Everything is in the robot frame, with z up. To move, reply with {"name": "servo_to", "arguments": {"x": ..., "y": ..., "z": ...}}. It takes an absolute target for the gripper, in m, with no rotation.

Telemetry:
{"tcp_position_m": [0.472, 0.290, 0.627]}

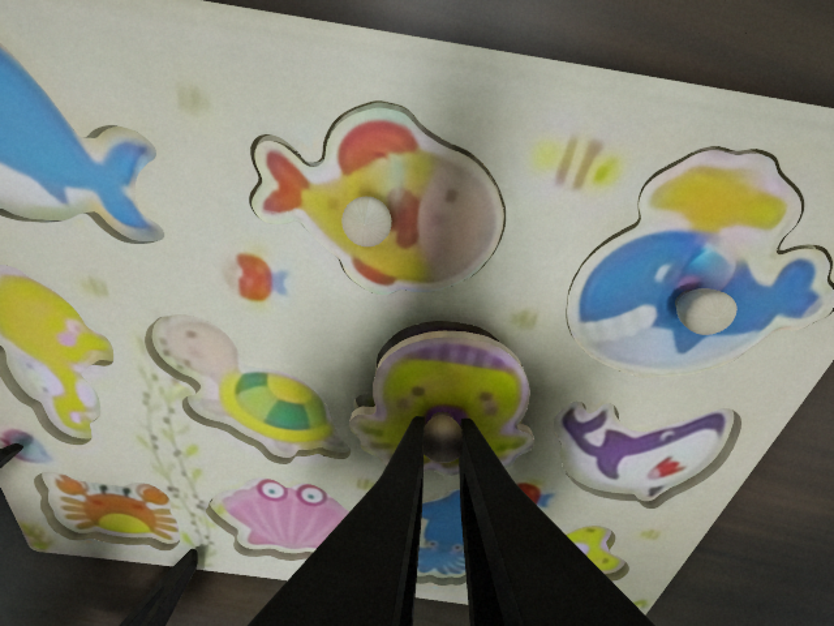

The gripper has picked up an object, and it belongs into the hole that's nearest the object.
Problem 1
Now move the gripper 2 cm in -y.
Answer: {"name": "servo_to", "arguments": {"x": 0.472, "y": 0.270, "z": 0.627}}
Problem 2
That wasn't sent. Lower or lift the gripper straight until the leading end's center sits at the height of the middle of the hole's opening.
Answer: {"name": "servo_to", "arguments": {"x": 0.472, "y": 0.290, "z": 0.614}}
